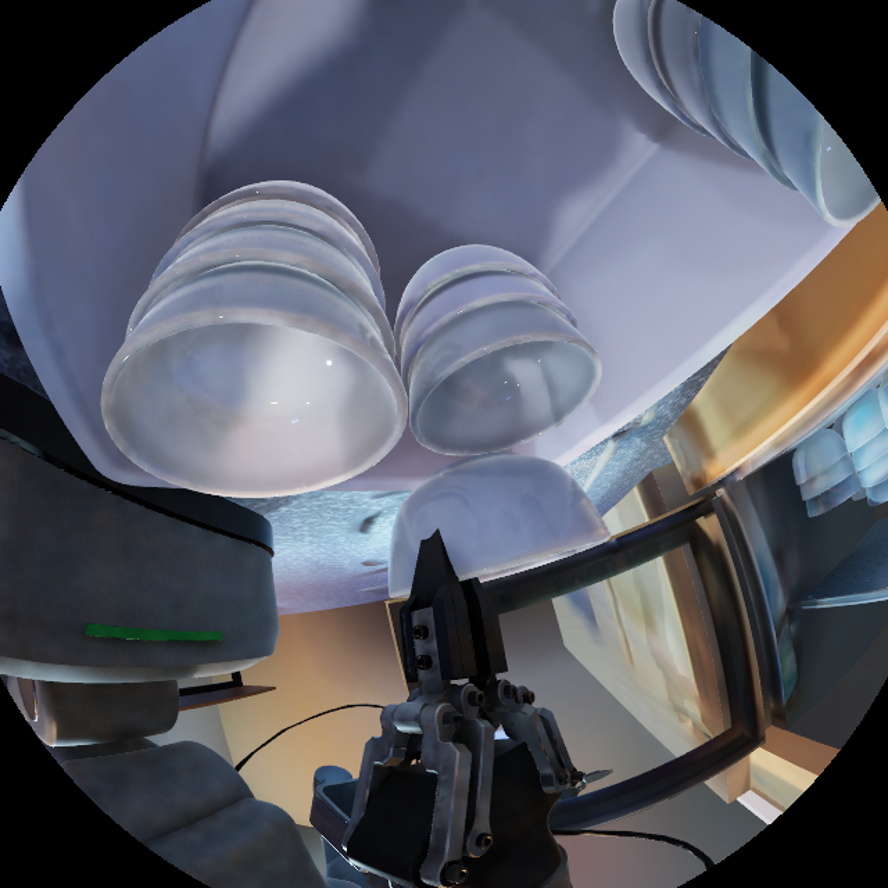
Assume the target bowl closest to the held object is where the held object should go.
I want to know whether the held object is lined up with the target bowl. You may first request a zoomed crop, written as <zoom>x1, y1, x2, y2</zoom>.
<zoom>230, 270, 660, 700</zoom>
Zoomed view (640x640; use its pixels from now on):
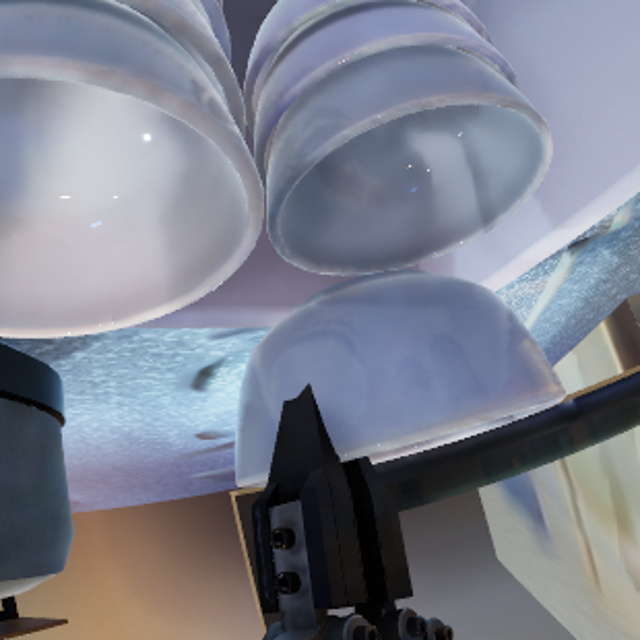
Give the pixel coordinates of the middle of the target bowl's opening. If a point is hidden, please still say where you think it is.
(418, 204)
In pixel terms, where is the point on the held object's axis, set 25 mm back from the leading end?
(382, 369)
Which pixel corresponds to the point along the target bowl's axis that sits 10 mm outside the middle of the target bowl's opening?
(426, 226)
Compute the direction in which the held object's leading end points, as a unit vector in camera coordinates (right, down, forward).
[-0.22, -0.88, 0.42]
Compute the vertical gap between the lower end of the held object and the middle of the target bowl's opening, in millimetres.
29
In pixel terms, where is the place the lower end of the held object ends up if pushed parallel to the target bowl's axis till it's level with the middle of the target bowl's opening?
(344, 237)
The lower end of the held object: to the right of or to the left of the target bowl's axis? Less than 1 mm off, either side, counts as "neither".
left
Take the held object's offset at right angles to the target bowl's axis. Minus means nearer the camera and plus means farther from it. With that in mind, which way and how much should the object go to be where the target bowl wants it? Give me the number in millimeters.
-6 mm
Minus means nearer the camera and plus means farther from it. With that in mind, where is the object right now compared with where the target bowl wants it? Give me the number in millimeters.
+6 mm
